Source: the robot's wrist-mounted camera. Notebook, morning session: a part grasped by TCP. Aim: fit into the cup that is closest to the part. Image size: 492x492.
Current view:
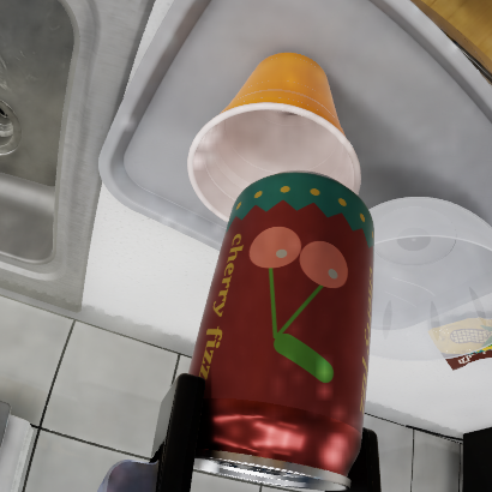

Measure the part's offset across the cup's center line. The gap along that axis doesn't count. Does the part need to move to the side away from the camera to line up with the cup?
Yes
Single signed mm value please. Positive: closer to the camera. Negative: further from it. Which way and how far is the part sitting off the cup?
22.5
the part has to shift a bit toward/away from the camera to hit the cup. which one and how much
away, 22.5 mm
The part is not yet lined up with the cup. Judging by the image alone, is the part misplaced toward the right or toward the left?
Toward the right
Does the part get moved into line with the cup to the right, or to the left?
left
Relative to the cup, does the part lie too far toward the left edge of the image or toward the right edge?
It lies too far toward the right edge.
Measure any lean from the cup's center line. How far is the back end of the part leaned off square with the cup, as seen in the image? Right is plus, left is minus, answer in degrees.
-2°
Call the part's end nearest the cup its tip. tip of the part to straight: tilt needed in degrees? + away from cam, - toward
+3°
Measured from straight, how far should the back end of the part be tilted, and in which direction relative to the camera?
3°, toward the camera
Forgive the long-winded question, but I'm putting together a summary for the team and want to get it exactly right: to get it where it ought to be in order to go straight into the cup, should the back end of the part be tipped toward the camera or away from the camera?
Toward
